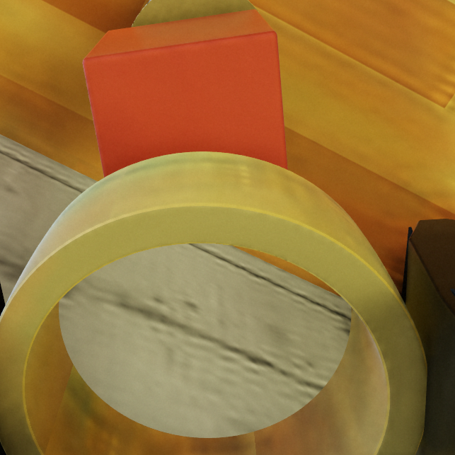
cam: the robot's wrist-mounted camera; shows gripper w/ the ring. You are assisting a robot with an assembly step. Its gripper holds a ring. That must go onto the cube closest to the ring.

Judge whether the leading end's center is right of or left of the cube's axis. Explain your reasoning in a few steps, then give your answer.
Leading end at (202,320), cube at (190,139)
Gap along the axis ≈ 31.3 mm
Pushed straight on, it lands at (199,211)
Its miss has a component of 9.2 px right
Scale that way ≈ 6.31 px/mm
Offset = 9.2 / 6.31 = 1.5 mm
Final answer: right
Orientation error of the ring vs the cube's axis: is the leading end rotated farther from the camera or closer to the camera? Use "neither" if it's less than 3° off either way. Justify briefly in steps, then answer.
If it were straight, the ring would be seen about 33° from end-on
It's seen about 32° from end-on
Its rear end leans 33 - 32 = 1° closer to the camera, so its leading end points farther from the camera
Final answer: neither
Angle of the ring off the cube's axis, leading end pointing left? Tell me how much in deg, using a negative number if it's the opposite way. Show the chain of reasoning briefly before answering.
Leading end at (202,320)
10 mm back along its center line: (202,375)
If it were straight, that would be at (203,376)
The difference has a component of 1.5 px left
At about 10.05 px/mm, that's 1.5 / 10.05 = 0.1 mm
Its rear end leans asin(0.1 / 10) = 1° that way, so its leading end points right
Final answer: -1
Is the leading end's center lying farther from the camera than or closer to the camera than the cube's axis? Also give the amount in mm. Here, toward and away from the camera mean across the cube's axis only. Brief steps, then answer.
Leading end at (202,320), cube at (190,139)
Gap along the axis ≈ 31.3 mm
Pushed straight on, it lands at (199,211)
Its miss has a component of 72.3 px farther from the camera
Scale that way ≈ 5.91 px/mm
Offset = 72.3 / 5.91 = 12.2 mm
Final answer: 12.2 mm farther
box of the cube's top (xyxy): [79, 29, 292, 234]
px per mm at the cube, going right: 6.5
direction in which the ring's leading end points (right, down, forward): [0.08, -0.34, 0.94]
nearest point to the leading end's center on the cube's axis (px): (188,223)
